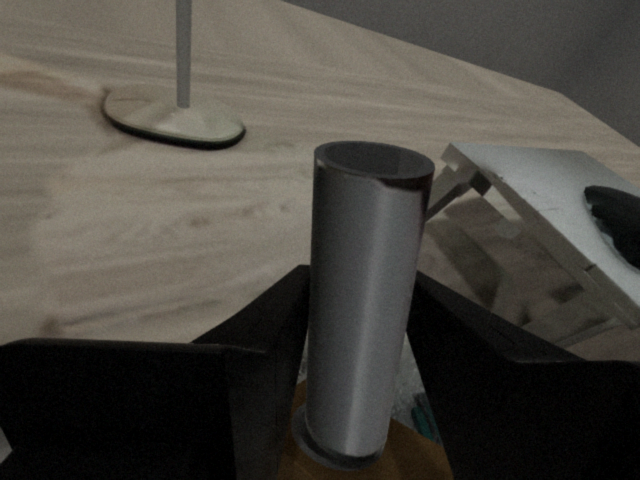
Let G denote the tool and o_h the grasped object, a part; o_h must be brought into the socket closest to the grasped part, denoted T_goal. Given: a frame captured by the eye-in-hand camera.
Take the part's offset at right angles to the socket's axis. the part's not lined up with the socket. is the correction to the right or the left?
to the left
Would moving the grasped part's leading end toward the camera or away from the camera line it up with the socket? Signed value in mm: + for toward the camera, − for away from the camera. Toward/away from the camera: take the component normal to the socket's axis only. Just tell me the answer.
-5.3
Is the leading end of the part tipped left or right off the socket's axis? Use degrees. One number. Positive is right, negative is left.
-1
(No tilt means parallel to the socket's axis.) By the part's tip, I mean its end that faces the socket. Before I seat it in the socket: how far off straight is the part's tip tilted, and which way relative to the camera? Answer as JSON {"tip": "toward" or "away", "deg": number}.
{"tip": "away", "deg": 12}
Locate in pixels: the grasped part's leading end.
x=344, y=423
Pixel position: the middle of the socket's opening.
x=336, y=429
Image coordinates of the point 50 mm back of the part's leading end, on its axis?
x=355, y=317
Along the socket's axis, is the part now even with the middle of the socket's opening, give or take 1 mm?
no
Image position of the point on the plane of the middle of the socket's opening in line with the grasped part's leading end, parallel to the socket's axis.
x=343, y=440
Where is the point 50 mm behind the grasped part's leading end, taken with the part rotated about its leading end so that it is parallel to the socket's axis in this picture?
x=352, y=302
